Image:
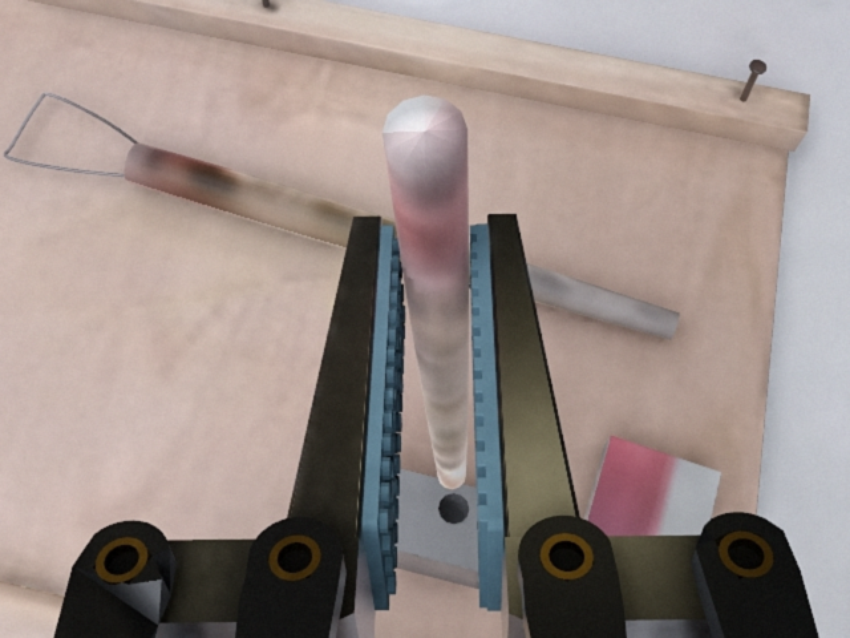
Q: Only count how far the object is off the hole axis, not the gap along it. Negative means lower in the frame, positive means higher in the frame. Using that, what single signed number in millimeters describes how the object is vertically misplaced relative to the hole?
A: +2.1 mm
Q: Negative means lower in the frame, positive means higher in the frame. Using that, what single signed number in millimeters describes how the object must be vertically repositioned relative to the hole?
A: -2.1 mm
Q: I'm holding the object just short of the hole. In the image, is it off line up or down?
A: up
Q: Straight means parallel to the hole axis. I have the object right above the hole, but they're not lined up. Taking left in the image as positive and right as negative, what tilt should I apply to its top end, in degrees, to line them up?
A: -4.1°
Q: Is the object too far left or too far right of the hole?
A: left
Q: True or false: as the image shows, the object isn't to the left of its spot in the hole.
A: False
